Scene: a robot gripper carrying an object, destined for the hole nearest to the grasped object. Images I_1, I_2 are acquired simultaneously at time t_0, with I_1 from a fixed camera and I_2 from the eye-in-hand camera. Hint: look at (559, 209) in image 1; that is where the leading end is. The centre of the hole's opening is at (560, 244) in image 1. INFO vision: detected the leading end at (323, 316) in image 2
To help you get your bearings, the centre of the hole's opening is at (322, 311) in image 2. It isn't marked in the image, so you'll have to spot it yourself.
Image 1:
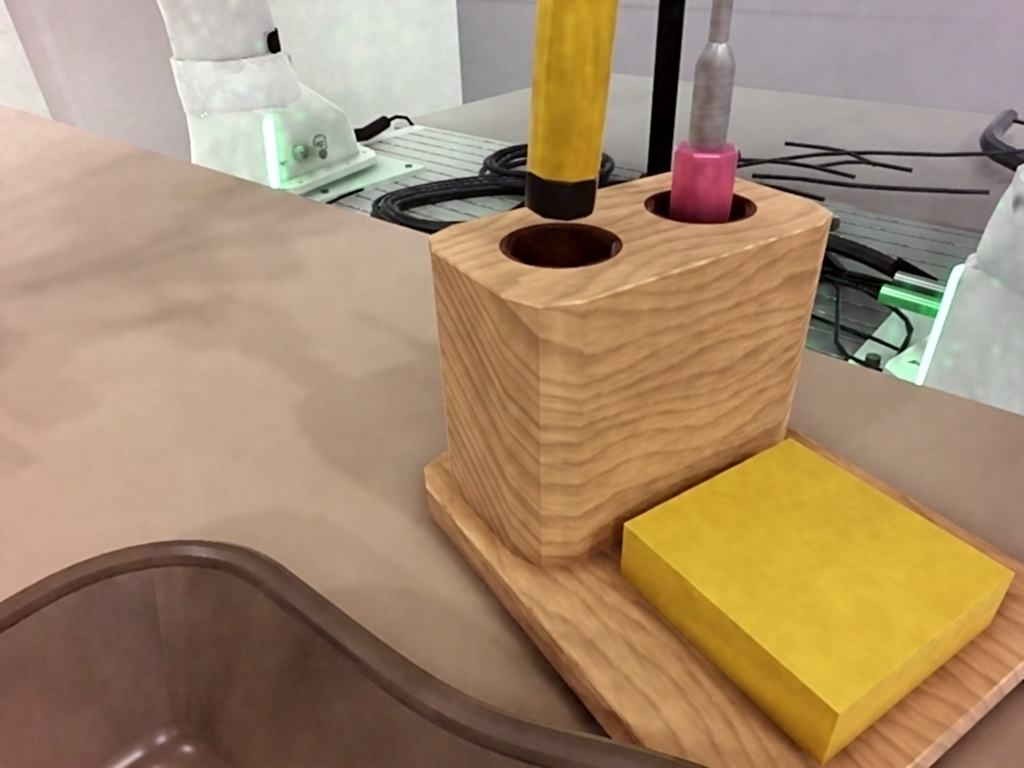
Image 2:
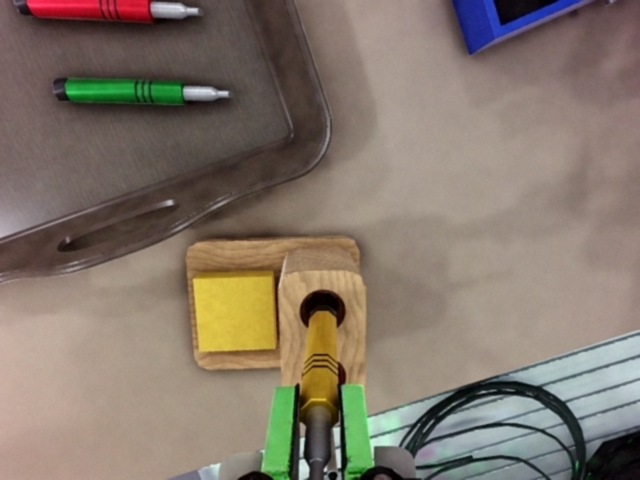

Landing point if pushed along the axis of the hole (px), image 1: (559, 244)
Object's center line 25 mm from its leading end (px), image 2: (322, 340)
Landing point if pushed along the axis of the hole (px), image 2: (322, 311)
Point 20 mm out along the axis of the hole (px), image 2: (324, 327)
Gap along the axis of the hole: 7 mm
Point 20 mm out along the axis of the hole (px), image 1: (561, 140)
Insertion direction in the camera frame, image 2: [-0.04, -0.19, 0.98]
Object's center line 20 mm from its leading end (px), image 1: (569, 101)
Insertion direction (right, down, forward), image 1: [0.03, 0.84, 0.54]
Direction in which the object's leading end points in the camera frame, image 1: [-0.05, 0.83, 0.56]
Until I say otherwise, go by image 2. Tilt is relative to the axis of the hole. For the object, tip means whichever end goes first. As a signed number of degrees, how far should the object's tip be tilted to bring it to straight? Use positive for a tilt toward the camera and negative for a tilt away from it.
-3°
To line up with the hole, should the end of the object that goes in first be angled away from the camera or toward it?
away
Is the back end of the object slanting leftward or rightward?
It slants leftward.
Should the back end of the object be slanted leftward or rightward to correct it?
It should be slanted rightward.
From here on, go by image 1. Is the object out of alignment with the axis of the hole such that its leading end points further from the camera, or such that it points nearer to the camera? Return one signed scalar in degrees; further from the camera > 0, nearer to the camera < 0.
1
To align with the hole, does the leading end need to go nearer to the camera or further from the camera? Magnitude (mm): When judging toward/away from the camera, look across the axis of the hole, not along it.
0 mm
